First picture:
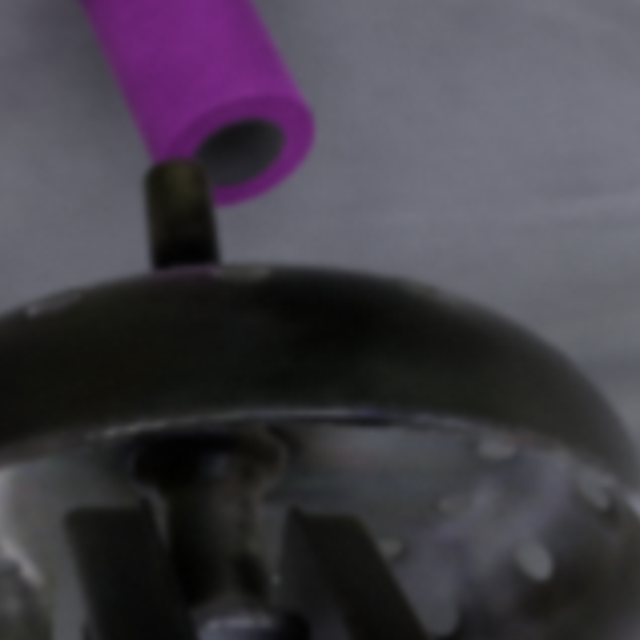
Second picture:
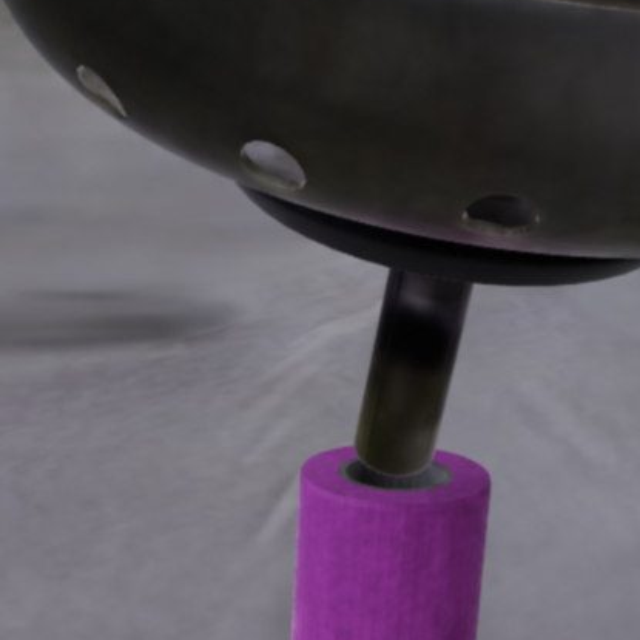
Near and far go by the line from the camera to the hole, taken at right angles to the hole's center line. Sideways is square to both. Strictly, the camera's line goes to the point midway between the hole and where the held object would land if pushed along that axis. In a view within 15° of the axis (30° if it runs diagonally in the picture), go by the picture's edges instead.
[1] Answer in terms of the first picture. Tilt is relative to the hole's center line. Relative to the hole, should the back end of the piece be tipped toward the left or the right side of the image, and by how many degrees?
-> Toward the right side, 14 degrees
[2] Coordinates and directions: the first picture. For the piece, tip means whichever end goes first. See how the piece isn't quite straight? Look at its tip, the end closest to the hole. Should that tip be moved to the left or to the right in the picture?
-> Left
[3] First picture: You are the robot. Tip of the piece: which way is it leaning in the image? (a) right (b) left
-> a
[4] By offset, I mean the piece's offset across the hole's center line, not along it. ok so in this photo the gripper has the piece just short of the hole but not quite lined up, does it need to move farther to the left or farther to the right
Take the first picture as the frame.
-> farther to the right
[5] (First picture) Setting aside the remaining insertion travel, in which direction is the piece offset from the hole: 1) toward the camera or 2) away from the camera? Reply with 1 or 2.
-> 1
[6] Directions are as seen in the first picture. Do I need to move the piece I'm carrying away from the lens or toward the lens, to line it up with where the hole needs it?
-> I need to move it away from the lens.
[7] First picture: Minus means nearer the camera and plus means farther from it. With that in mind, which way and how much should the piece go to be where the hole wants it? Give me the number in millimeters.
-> +7 mm
